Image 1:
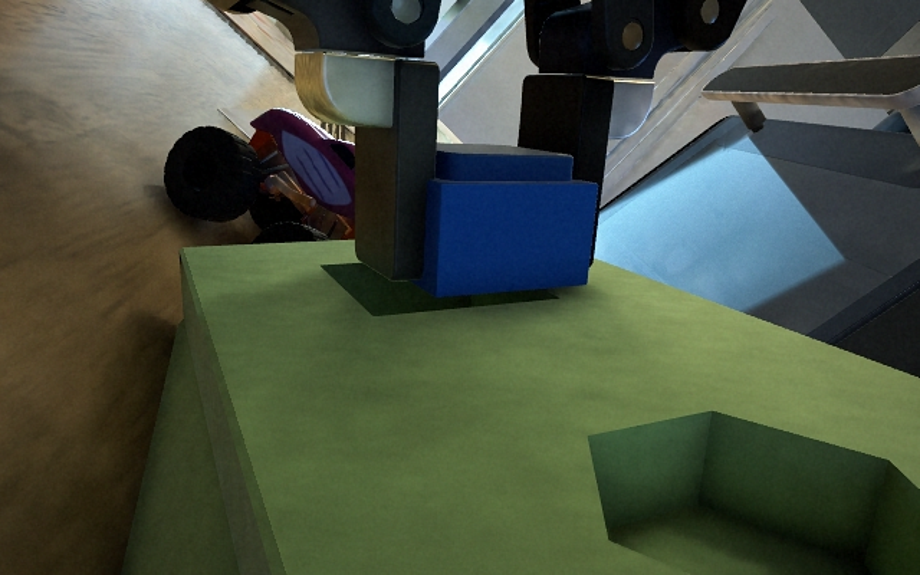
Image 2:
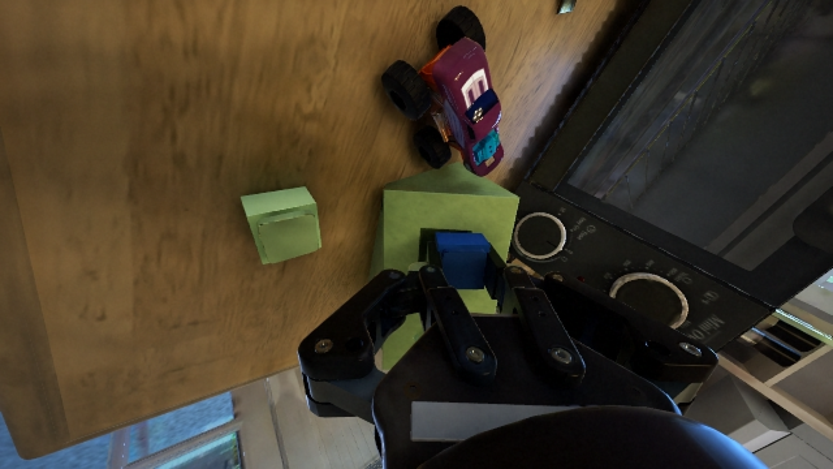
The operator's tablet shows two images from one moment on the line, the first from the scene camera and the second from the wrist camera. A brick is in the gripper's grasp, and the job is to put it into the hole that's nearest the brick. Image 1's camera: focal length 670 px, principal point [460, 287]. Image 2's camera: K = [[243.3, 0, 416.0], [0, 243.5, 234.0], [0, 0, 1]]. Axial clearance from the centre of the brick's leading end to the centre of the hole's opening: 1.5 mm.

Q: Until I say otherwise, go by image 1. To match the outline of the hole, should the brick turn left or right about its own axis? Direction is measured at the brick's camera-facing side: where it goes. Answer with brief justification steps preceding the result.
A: Across its leading end, its midline runs from [399, 274] to [540, 265]
Matched to the hole, that would run from [397, 274] to [542, 266]
So it's rolled about 2° right
Final answer: left
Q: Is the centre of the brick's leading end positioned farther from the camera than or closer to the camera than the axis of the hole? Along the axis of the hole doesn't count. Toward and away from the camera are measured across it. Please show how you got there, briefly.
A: Image 1: leading end at [473, 270], hole at [432, 280]
Image 2: leading end at [456, 254], hole at [443, 252]
Let g be the gap along the axis, d the offset away from image 1's camera, and s the offset to the right in image 1
s ≈ 8.0 mm
In image 1 it looks 2.5 mm out along the axis: 0.97 g + 0.26 d - 0.01 s = 2.5
In image 2 it looks 2.8 mm out along the axis: 0.45 g - 0.66 d + 0.6 s = 2.8
Solving: g = 1.6 mm, d = 4.1 mm
Final answer: farther
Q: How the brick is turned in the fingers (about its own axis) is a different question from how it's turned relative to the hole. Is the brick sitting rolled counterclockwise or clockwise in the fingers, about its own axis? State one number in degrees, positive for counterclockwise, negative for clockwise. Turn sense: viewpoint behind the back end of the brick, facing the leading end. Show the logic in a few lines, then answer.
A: Across its leading end, its midline runs from [399, 274] to [540, 265]
Square in the fingers, that would run from [399, 274] to [540, 265]
So it's rolled about 0°
Final answer: 0
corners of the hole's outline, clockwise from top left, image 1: [319, 265], [473, 255], [560, 298], [373, 316]
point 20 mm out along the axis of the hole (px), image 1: [436, 177]
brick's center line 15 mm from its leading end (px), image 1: [478, 195]
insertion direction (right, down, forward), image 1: [-0.04, 0.96, 0.27]
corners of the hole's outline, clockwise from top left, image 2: [420, 227], [472, 230], [465, 276], [417, 273]
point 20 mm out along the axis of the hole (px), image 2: [447, 266]
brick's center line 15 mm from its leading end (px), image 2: [460, 264]
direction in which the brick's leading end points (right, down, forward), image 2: [-0.01, -0.37, 0.93]
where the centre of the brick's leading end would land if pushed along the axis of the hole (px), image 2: [456, 253]
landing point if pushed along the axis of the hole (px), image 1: [473, 277]
